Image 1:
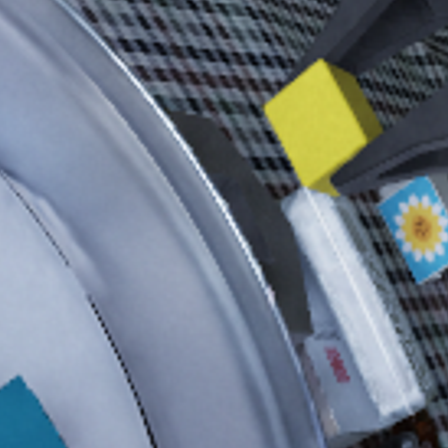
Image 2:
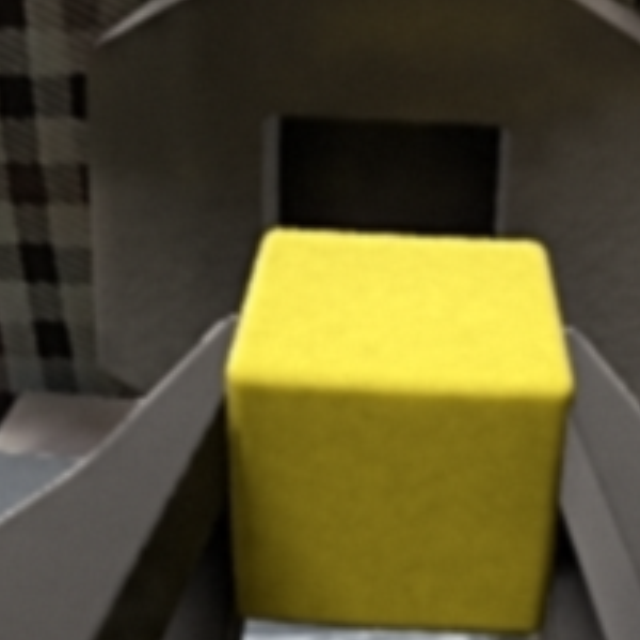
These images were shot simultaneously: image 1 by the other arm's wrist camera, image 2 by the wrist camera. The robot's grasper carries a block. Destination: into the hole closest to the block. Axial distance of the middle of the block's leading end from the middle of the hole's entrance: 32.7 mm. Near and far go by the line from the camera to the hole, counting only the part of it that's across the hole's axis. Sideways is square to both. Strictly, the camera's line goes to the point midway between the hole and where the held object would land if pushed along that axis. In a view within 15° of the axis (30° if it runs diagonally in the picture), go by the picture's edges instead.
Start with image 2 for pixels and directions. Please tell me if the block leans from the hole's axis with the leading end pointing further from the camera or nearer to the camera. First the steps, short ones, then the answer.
If it were straight, the block would be seen about 26° from end-on
It's seen about 30° from end-on
Its tail end leans 30 - 26 = 4° further from the camera, so its leading end points nearer to the camera
So: nearer
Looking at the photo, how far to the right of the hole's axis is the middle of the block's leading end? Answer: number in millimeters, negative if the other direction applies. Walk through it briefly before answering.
Leading end at (400, 353), hole at (382, 235)
Gap along the axis ≈ 32.7 mm
Pushed straight in, it lands at (407, 238)
Its miss has a component of 25.0 px to the right
Scale that way ≈ 7.93 px/mm
Offset = 25.0 / 7.93 = 3.2 mm
So: 3.2
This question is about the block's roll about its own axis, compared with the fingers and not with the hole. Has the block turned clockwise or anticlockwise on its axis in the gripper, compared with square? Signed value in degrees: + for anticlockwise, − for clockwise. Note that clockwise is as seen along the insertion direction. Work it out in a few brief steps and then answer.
Across its leading end, its midline runs from (265, 345) to (535, 359)
Square in the fingers, that would run from (265, 347) to (535, 357)
So it's rolled about 1° clockwise
So: -1
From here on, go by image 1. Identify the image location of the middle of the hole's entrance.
(234, 217)
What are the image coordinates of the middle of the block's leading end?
(299, 153)
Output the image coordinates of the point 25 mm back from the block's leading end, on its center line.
(355, 109)
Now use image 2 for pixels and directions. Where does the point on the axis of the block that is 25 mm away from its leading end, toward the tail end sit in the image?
(391, 503)
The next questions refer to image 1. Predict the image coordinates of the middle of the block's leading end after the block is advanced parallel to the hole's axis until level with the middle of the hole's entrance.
(230, 207)
